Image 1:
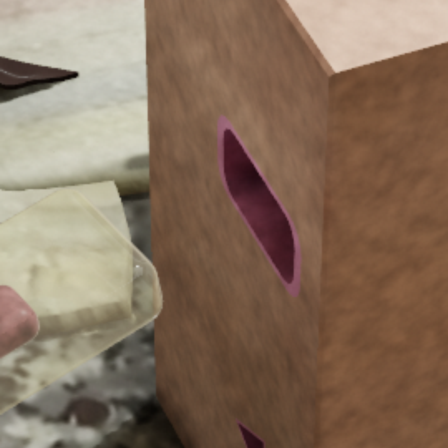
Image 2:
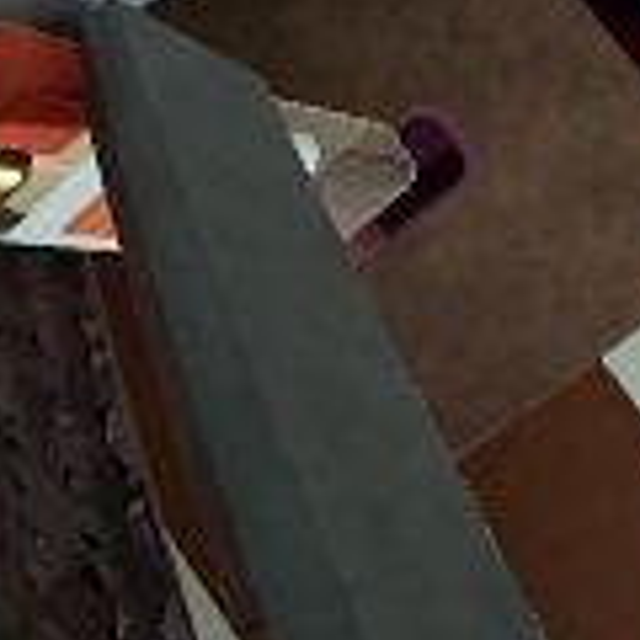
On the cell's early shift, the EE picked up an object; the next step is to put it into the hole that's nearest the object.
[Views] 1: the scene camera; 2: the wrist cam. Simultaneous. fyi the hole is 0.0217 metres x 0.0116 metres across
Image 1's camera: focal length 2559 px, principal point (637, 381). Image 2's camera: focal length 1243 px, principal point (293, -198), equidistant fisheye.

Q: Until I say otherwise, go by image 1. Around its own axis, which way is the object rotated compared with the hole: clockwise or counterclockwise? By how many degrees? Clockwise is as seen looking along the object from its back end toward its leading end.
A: 0°
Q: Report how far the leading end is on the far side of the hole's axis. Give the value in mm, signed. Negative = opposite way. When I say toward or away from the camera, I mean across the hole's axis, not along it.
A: -2.7
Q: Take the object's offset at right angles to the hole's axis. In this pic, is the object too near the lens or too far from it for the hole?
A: Too near
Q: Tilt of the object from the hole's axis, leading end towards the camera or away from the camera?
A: Away
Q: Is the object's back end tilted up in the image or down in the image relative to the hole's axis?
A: Down
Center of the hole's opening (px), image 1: (258, 205)
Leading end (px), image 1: (123, 243)
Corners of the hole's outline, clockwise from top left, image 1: (223, 117), (295, 230), (293, 294), (223, 182)
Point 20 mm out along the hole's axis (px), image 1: (107, 250)
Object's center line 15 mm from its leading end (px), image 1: (18, 306)
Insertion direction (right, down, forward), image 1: [0.86, -0.30, 0.41]
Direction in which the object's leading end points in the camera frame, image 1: [0.76, -0.52, 0.39]
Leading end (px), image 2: (354, 193)
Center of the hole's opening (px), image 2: (390, 183)
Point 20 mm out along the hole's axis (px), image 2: (352, 172)
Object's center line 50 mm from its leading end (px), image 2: (92, 155)
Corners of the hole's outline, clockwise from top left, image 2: (309, 195), (427, 106), (475, 169), (353, 260)
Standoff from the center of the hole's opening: 18.6 mm
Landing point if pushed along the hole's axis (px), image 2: (390, 202)
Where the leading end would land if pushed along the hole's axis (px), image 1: (263, 202)
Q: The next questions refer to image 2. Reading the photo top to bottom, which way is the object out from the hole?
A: Toward the bottom
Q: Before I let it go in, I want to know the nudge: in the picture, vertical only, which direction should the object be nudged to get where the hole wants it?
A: Up
